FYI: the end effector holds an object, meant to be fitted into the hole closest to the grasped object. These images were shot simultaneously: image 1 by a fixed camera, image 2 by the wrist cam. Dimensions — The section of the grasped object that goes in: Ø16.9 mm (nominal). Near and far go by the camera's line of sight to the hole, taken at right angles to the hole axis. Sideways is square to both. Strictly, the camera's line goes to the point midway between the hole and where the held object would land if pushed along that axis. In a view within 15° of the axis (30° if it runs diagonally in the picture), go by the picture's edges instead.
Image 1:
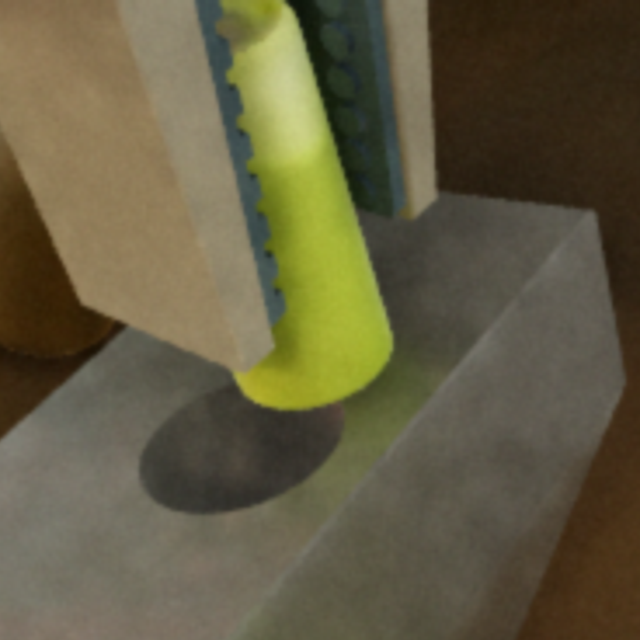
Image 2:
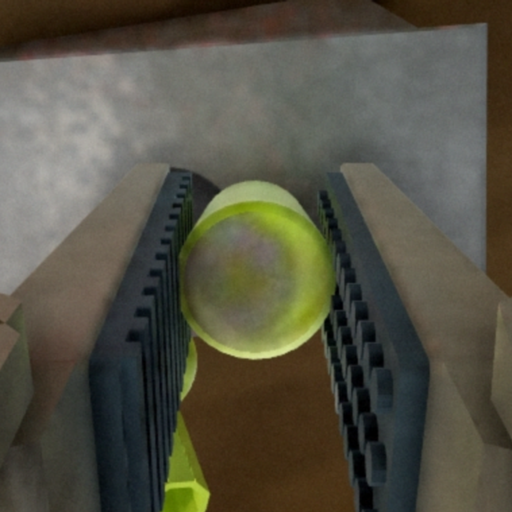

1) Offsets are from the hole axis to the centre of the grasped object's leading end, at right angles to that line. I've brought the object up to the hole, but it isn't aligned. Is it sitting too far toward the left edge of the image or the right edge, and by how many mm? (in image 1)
The right edge, 10 mm

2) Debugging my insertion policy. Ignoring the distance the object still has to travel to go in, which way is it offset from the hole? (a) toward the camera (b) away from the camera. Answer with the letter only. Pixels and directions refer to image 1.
b

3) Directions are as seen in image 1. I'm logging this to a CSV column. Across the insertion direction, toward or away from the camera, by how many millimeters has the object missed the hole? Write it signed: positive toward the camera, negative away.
-8
